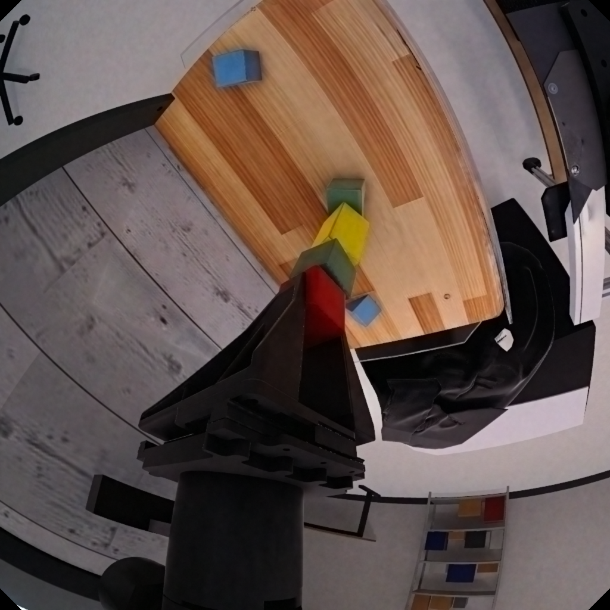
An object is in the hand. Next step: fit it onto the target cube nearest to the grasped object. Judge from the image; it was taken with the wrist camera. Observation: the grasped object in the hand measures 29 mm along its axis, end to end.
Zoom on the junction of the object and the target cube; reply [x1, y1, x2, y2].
[230, 230, 370, 370]
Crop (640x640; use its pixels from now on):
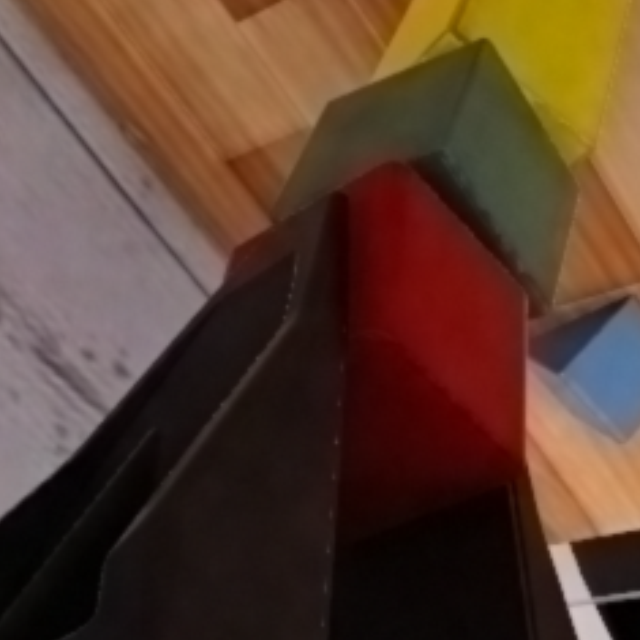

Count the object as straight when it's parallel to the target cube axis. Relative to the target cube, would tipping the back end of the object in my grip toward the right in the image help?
No

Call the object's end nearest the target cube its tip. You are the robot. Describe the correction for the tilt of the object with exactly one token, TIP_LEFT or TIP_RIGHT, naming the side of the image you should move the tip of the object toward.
TIP_RIGHT

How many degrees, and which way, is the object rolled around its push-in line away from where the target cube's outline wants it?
5° counterclockwise.

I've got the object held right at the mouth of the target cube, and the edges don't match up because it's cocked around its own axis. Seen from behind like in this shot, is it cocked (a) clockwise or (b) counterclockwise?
b

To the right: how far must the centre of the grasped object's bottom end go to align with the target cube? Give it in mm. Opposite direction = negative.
3

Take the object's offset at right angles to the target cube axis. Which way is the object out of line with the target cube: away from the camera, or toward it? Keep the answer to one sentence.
It is out of line toward the camera.

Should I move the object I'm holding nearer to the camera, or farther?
I should move it farther.

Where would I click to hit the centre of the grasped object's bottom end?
[378, 275]

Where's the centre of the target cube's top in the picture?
[407, 267]

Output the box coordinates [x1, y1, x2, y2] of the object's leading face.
[220, 150, 535, 380]

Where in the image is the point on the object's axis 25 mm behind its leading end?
[360, 421]

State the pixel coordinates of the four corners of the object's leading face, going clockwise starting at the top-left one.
[220, 252], [398, 150], [535, 298], [361, 380]

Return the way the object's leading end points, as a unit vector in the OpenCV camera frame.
[0.10, -0.72, 0.69]

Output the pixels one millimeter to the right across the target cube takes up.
7.5

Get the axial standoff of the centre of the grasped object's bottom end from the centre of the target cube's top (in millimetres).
5 mm

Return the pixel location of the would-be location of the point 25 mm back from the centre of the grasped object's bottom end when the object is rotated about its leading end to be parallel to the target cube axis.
[322, 412]

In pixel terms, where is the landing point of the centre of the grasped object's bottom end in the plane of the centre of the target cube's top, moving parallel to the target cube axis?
[388, 250]
